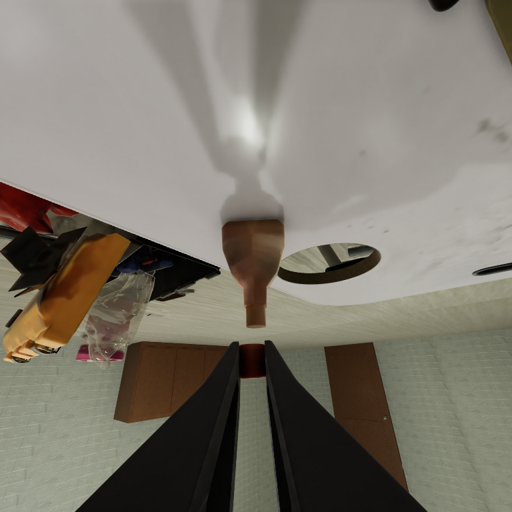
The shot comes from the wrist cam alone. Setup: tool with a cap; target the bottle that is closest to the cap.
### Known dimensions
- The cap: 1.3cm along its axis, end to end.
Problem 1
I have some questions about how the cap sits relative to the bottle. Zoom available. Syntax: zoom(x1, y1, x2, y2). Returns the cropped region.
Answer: zoom(190, 290, 290, 390)
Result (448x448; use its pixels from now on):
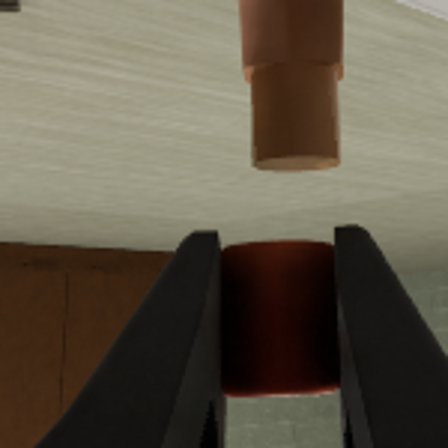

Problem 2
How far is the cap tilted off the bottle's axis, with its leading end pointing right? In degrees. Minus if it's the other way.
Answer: 0

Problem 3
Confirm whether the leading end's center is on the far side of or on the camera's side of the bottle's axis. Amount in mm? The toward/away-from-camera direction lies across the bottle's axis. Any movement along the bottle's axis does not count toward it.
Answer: far side, 1.7 mm
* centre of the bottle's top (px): (297, 164)
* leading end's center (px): (277, 245)
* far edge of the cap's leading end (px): (278, 252)
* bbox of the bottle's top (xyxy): [252, 156, 341, 171]
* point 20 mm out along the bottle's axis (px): (304, 382)
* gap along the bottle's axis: 7.6 mm
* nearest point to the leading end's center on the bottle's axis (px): (299, 243)
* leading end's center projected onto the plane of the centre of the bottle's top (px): (275, 167)
